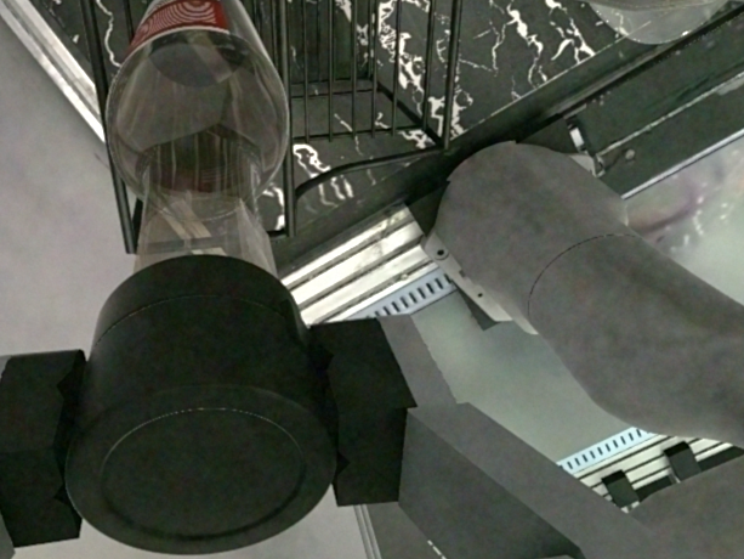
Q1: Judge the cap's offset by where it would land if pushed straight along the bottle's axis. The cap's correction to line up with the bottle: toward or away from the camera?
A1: Away
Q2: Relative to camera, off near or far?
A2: Near
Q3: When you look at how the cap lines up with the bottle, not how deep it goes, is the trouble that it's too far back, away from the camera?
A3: No
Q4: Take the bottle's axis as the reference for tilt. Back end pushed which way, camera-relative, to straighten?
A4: Toward the camera.
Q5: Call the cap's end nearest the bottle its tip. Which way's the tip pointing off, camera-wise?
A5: Toward the camera.
